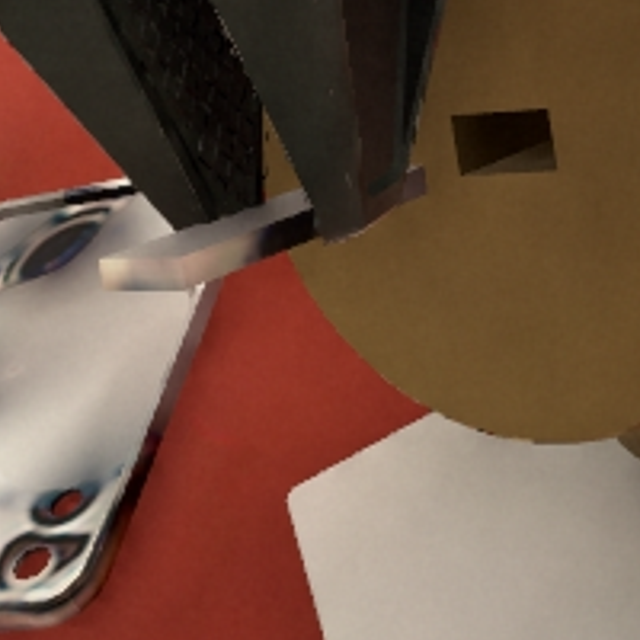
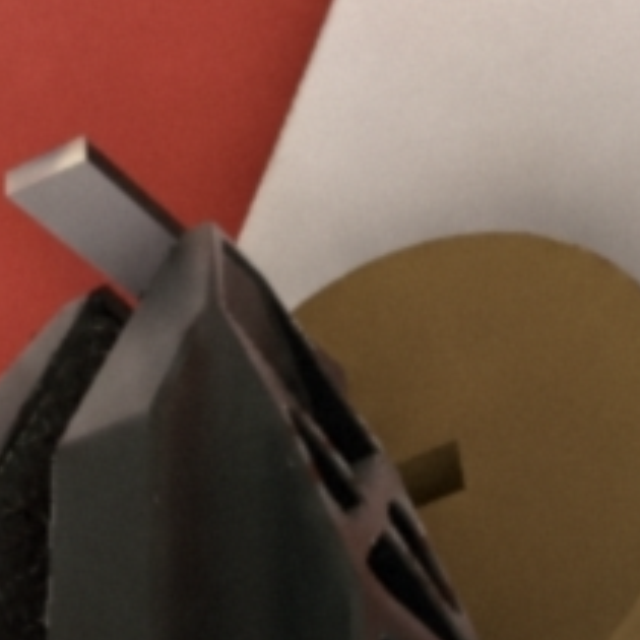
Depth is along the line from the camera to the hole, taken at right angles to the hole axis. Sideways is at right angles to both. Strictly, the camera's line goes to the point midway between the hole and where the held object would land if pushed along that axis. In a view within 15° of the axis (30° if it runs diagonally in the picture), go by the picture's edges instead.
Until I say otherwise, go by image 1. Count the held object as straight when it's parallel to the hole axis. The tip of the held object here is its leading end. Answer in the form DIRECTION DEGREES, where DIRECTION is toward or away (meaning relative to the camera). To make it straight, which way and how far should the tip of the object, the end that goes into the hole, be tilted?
toward 4
